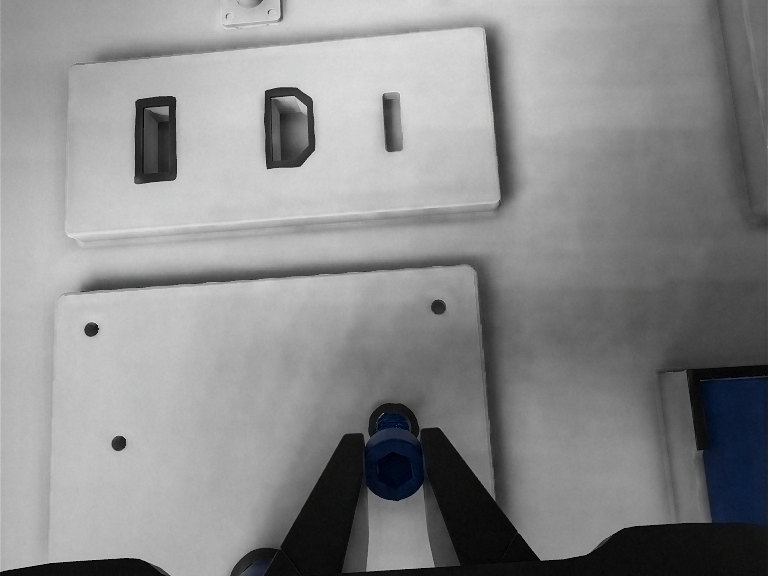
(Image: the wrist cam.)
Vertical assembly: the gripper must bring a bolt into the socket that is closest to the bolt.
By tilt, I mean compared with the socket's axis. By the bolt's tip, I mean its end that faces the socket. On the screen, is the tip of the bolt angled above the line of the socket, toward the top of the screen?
Yes

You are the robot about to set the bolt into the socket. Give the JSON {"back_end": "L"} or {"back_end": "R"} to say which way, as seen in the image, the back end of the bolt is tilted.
{"back_end": "R"}

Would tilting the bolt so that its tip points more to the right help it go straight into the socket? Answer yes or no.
yes
